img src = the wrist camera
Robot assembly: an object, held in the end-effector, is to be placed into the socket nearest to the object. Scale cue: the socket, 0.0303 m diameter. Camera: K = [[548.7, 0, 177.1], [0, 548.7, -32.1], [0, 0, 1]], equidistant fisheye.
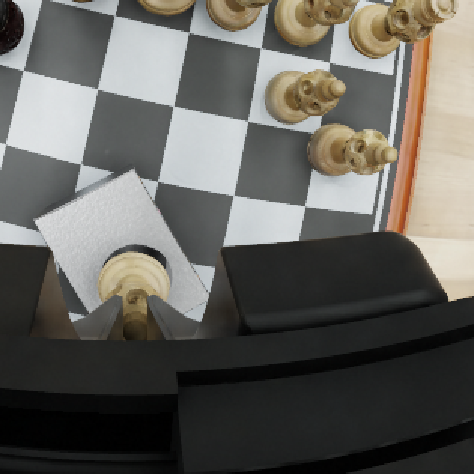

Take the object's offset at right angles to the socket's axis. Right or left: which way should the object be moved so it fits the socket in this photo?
right
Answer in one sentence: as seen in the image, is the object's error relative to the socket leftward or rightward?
Its error is leftward.
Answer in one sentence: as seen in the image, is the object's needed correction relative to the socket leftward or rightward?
Its needed correction is rightward.
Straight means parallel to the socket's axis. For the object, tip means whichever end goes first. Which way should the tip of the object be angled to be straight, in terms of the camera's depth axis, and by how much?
Toward the camera, 3.8°
